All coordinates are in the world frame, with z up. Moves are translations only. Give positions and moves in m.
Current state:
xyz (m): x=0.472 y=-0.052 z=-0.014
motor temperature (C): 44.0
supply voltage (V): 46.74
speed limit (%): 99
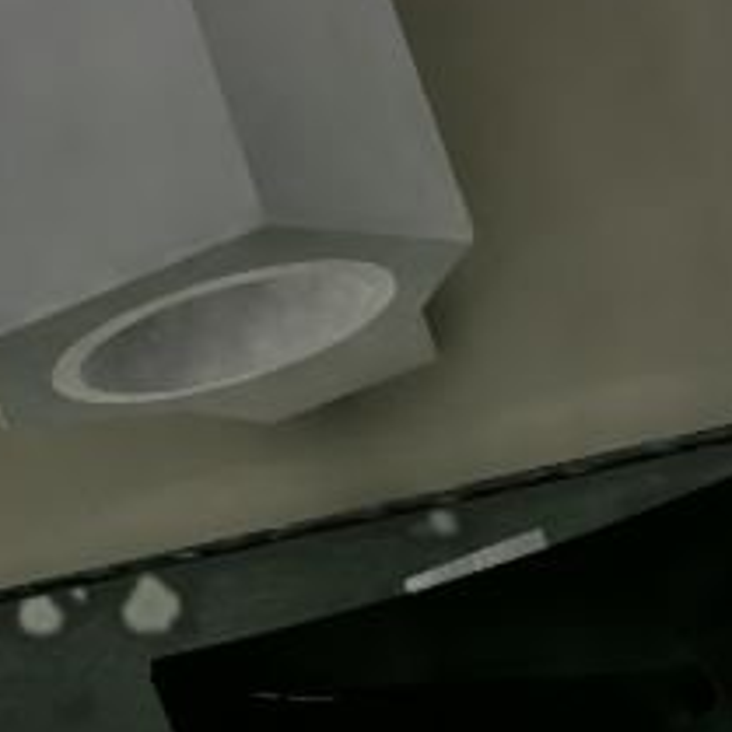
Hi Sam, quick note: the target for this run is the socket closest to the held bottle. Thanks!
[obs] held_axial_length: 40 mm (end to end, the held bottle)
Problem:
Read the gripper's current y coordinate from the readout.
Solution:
-0.052

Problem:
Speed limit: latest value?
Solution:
99%
